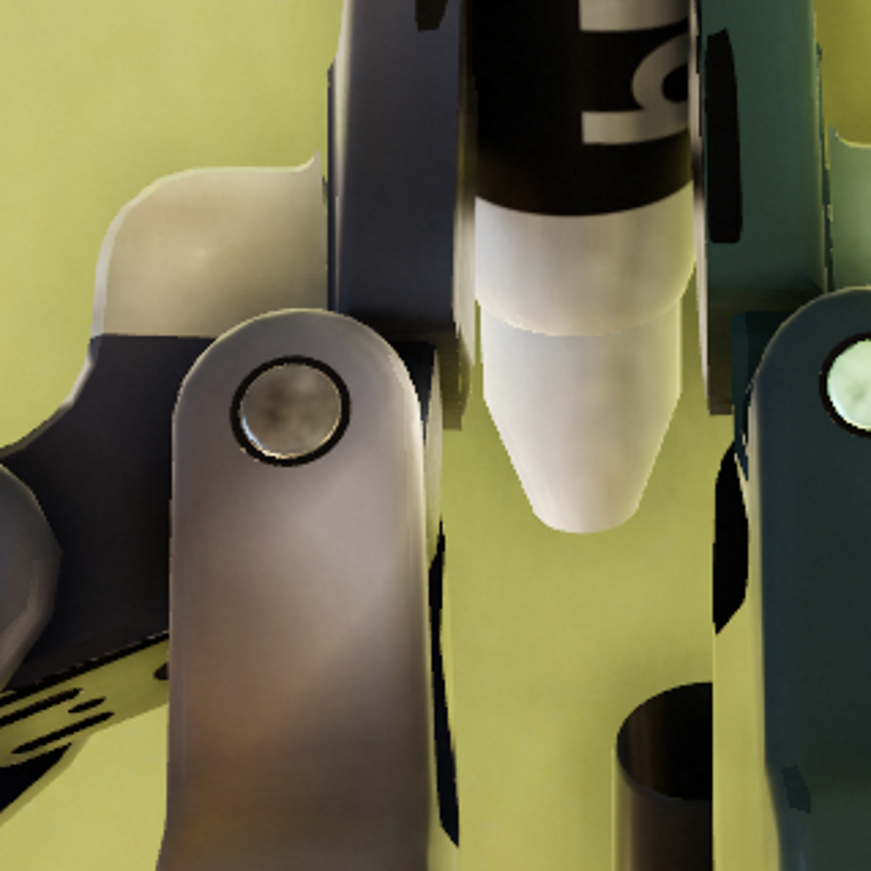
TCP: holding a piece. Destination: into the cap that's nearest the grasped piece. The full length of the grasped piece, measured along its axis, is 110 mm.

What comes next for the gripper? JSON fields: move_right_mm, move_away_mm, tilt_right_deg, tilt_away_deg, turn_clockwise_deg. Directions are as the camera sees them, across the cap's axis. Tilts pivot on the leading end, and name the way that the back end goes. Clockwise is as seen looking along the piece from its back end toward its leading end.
{"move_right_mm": 7.9, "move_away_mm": 0.0, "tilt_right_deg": -4, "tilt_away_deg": 4, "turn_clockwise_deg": 0}
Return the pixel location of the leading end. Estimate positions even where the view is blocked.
(585, 501)
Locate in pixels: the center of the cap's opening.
(708, 741)
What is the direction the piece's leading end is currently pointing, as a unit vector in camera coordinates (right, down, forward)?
[-0.01, 0.91, 0.41]
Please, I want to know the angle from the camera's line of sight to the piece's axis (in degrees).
55
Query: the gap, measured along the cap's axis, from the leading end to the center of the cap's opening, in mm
22.9
